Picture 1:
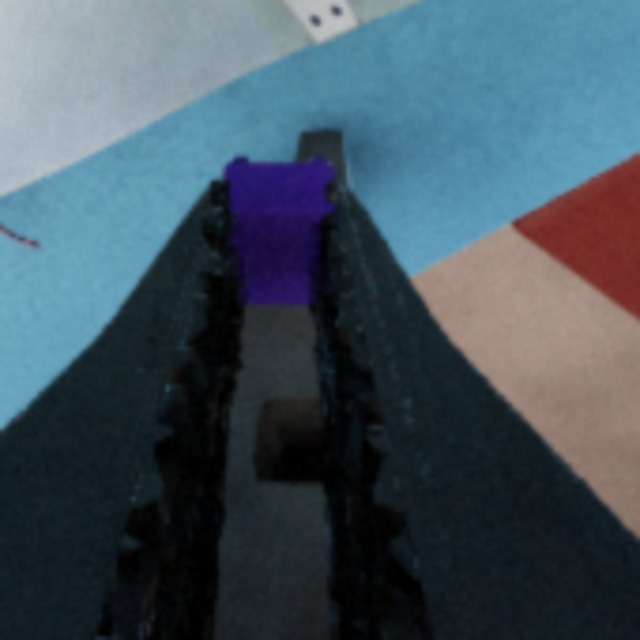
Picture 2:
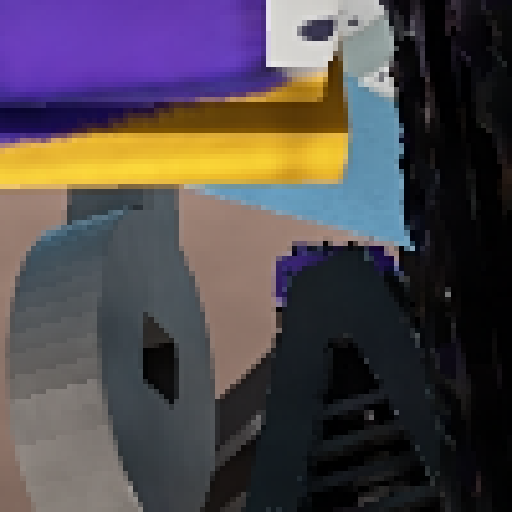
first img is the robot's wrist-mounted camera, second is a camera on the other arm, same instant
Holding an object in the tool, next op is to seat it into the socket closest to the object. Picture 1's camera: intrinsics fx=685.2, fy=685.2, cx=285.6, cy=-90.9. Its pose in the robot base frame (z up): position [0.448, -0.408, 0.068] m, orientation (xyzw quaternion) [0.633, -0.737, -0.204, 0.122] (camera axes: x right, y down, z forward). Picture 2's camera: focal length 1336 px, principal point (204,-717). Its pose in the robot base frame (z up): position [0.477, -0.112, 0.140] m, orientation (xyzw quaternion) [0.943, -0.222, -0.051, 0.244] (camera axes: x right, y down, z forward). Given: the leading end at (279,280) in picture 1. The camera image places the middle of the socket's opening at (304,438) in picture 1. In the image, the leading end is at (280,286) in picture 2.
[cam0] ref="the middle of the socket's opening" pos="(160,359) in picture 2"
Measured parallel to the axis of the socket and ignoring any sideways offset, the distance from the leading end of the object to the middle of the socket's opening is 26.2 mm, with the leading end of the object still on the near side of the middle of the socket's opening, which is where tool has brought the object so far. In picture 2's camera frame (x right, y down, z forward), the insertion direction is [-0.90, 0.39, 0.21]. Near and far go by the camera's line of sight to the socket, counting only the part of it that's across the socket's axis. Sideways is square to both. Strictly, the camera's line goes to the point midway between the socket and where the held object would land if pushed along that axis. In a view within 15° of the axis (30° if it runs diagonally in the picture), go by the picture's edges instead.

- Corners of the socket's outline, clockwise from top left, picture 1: (260,397), (353,397), (353,484), (250,482)
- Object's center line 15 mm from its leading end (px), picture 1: (278,224)
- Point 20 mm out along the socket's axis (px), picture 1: (281,358)
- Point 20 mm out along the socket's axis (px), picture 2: (252,336)
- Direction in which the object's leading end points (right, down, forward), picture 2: [-0.95, 0.16, 0.26]
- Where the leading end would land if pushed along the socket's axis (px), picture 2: (161,317)
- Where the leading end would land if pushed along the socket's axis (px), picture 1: (307,386)

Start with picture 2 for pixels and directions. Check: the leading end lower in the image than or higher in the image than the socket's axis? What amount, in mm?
6.5 mm higher

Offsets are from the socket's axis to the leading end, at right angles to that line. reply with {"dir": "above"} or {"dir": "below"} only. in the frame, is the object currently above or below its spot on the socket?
{"dir": "above"}

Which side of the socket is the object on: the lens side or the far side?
the far side

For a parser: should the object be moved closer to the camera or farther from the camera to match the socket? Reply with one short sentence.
It should be moved closer to the camera.

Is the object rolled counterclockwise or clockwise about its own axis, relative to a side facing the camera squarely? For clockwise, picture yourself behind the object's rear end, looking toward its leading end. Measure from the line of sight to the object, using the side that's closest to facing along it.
Clockwise

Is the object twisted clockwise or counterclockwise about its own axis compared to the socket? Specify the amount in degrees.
3 deg counterclockwise

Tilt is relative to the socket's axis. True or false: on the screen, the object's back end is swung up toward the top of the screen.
False

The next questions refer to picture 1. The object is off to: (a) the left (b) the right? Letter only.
b

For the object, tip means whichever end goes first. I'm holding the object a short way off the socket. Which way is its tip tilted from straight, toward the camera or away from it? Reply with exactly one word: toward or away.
away

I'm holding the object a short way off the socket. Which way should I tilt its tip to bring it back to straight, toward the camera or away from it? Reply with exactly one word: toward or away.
toward
